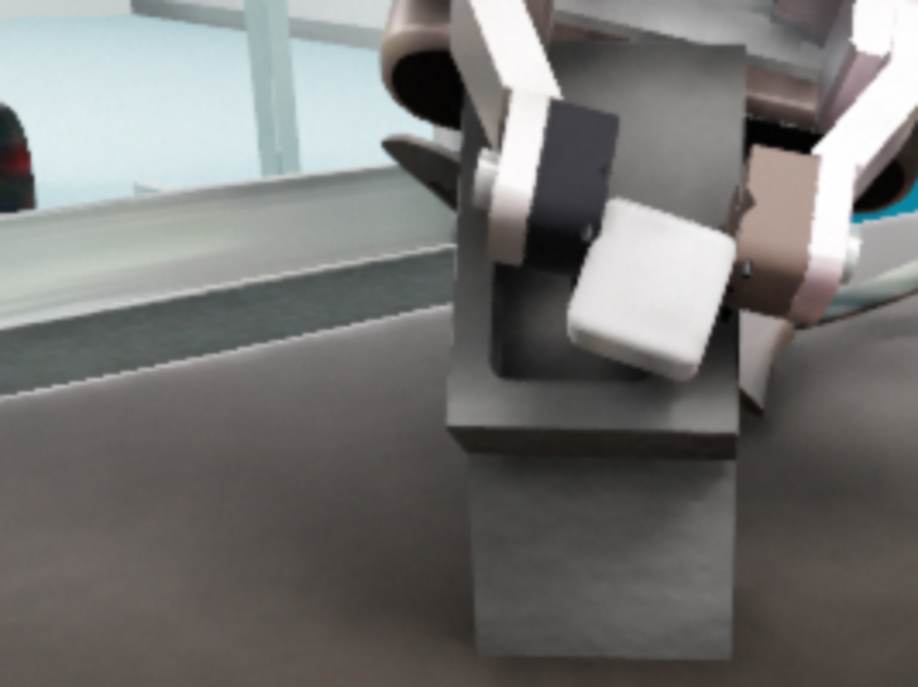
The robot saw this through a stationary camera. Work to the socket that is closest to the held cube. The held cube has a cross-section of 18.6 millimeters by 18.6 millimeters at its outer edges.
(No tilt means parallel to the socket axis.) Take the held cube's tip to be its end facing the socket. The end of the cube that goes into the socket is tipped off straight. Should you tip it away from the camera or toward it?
toward
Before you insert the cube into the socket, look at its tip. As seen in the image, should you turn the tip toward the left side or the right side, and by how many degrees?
The right side, 3 degrees
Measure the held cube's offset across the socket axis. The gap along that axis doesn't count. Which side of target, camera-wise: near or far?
Near.
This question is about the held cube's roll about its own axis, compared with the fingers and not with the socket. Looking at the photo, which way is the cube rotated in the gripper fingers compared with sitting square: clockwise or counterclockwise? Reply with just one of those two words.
clockwise
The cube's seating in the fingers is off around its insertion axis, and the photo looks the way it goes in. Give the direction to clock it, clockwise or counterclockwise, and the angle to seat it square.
counterclockwise, 9°
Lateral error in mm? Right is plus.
10.4 mm
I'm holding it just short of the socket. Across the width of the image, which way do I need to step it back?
To the left.
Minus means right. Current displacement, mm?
-10.4 mm
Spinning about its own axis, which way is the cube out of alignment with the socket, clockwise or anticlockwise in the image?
It's out clockwise.
